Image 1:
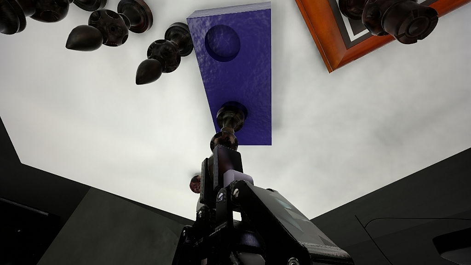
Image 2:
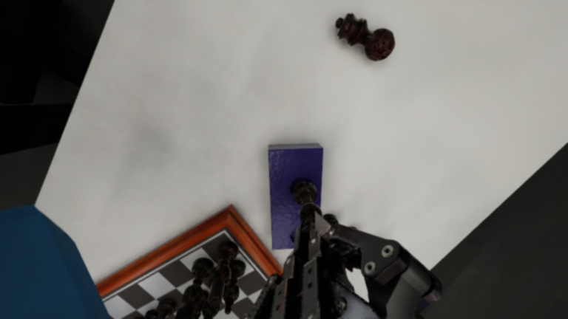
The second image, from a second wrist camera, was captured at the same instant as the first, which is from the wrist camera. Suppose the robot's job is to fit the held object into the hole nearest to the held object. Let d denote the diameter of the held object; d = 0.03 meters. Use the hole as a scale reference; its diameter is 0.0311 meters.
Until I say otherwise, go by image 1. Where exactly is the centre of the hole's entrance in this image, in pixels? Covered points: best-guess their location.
(233, 112)
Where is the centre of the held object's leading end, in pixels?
(230, 117)
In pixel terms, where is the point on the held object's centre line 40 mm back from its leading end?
(226, 141)
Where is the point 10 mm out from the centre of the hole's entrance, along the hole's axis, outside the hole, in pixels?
(232, 118)
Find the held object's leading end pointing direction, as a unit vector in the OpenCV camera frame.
[0.09, -0.62, 0.78]
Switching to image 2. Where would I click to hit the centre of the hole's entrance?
(301, 188)
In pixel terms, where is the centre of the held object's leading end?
(304, 191)
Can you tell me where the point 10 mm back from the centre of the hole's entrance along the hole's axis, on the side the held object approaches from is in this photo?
(303, 191)
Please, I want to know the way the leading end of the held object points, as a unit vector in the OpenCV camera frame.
[-0.03, -0.37, 0.93]
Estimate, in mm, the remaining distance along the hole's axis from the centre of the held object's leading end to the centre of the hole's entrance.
8 mm
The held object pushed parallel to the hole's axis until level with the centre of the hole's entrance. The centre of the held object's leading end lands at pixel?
(303, 188)
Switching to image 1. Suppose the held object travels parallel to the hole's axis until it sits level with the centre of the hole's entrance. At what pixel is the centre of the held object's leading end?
(231, 112)
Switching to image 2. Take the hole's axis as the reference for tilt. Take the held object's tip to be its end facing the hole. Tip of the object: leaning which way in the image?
Right
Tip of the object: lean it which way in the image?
Left
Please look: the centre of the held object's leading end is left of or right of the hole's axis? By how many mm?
right, 2 mm
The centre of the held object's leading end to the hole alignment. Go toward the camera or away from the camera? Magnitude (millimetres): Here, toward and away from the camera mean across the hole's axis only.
toward, 1 mm
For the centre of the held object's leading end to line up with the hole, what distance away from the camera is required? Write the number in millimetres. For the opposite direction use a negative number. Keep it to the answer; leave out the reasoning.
-1
